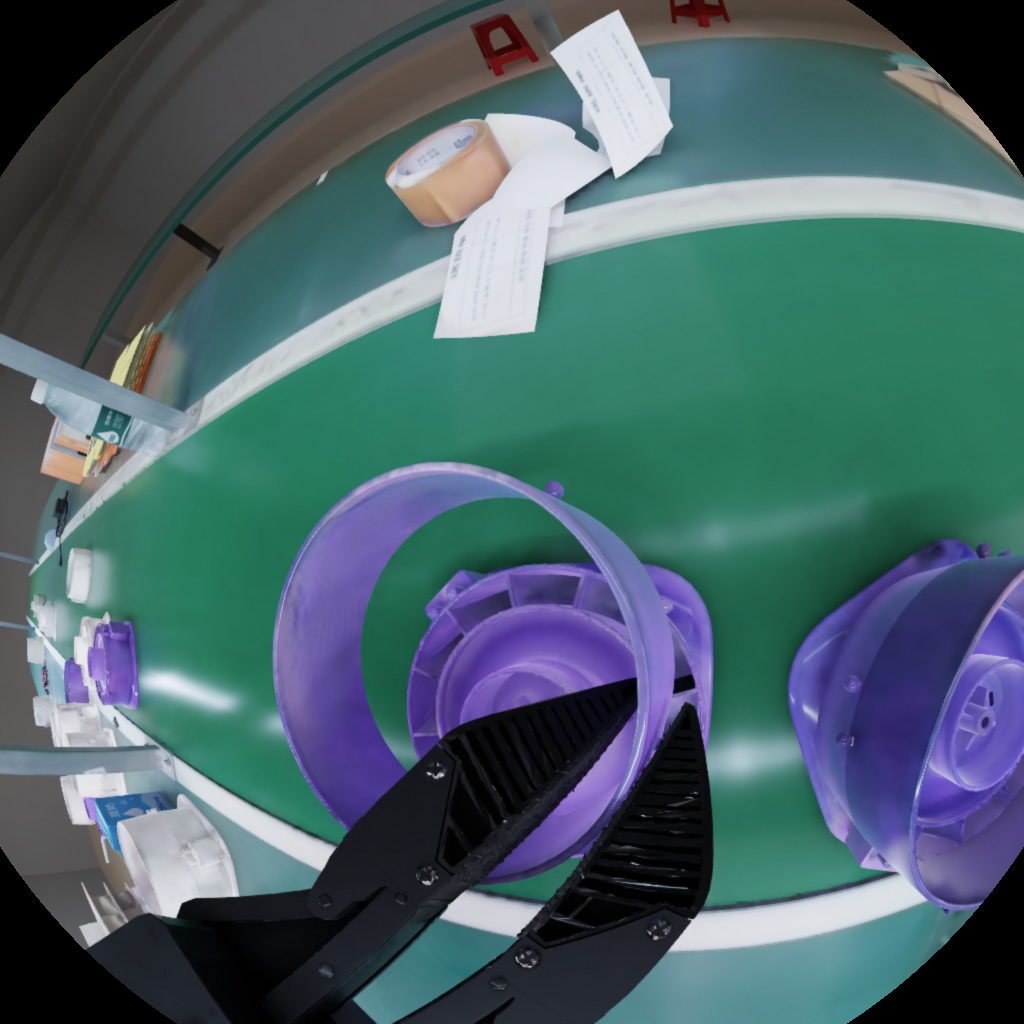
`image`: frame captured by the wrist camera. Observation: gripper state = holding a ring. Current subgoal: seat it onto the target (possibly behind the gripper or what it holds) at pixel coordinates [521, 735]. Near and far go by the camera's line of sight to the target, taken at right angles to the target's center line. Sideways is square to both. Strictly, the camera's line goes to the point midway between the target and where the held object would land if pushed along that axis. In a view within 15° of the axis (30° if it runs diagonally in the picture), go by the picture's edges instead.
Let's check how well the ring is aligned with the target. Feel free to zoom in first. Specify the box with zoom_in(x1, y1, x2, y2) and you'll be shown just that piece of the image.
zoom_in(220, 370, 770, 920)
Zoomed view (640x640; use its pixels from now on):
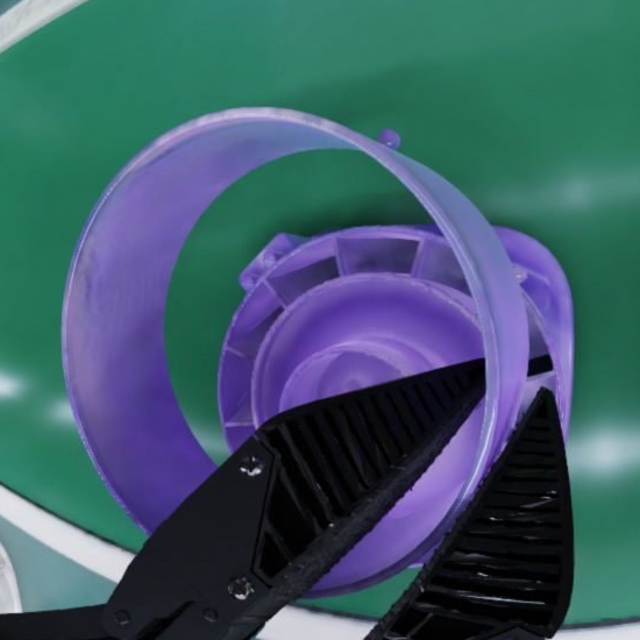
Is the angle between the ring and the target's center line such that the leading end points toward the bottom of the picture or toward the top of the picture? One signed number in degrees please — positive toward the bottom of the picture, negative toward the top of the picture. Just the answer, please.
-1
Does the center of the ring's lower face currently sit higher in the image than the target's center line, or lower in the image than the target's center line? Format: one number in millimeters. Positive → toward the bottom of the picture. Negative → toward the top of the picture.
-27.4
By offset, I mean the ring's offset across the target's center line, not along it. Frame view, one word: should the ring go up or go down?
down
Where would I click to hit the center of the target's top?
(350, 425)
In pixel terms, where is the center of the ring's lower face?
(314, 344)
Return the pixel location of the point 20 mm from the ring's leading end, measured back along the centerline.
(282, 353)
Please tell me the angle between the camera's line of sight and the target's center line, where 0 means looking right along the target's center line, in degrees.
27°
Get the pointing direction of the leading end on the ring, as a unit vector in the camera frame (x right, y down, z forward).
[0.38, 0.21, 0.90]
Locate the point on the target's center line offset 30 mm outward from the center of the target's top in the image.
(305, 454)
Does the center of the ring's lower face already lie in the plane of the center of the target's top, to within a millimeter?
yes
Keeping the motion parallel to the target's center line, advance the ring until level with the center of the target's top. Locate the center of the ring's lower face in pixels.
(315, 344)
